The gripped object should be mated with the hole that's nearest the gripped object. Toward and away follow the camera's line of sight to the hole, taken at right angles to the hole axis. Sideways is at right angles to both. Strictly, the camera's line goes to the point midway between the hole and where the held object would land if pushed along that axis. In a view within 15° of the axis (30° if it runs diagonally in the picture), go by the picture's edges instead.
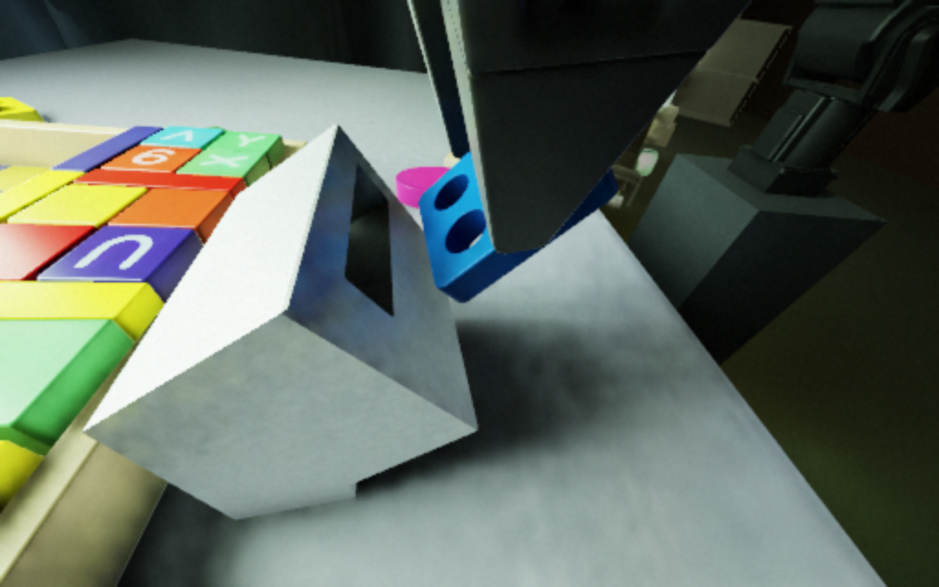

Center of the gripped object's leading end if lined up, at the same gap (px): (398, 211)
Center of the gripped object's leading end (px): (434, 246)
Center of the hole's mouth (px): (372, 227)
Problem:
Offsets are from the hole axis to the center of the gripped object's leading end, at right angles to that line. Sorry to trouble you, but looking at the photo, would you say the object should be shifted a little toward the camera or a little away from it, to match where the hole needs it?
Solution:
toward
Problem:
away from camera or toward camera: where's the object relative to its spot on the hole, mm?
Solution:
away from camera, 13.5 mm
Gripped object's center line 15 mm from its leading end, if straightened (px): (480, 219)
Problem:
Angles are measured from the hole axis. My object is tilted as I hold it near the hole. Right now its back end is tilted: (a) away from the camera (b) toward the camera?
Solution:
b
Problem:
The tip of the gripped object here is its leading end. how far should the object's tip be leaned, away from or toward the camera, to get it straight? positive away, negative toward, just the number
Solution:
-5.0°
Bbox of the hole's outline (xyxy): [344, 162, 393, 318]
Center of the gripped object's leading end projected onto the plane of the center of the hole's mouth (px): (412, 259)
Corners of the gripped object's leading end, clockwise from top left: (416, 199), (434, 216), (458, 307), (434, 291)
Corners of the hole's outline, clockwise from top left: (357, 162), (388, 199), (393, 318), (344, 278)
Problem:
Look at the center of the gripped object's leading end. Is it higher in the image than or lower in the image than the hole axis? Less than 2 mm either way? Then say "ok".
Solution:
Lower
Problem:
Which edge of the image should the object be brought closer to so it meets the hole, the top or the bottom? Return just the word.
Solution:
top
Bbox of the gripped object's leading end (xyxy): [416, 199, 458, 307]
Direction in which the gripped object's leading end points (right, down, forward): [-0.77, 0.55, 0.32]
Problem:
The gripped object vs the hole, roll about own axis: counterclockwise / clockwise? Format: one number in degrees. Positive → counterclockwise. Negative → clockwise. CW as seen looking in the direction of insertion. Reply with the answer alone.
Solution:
0.7
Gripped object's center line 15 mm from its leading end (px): (475, 213)
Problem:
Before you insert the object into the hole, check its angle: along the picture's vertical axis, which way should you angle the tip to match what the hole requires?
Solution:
Up
